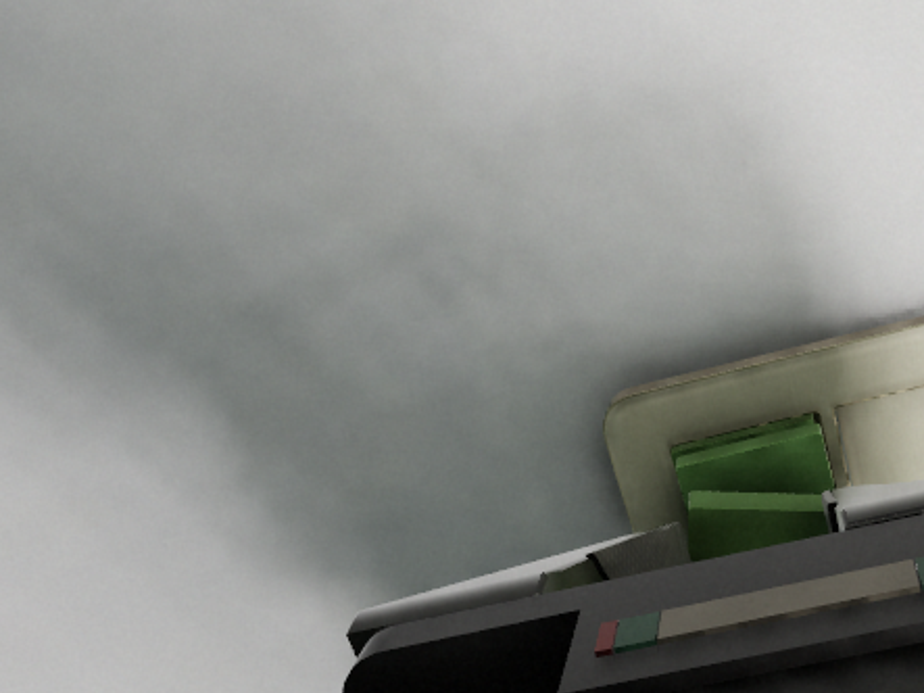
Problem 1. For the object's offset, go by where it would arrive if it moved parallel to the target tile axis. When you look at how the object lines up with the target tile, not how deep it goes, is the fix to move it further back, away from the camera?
No
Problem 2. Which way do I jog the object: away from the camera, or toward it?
toward
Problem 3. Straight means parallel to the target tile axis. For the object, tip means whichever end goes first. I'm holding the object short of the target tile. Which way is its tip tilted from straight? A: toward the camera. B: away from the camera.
A
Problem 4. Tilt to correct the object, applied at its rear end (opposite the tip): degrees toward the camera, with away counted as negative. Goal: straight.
8°
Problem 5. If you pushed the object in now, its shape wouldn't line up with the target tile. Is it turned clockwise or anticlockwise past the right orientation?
It's turned clockwise past it.
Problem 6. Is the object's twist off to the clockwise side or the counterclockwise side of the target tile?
clockwise
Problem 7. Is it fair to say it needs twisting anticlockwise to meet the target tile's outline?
Yes
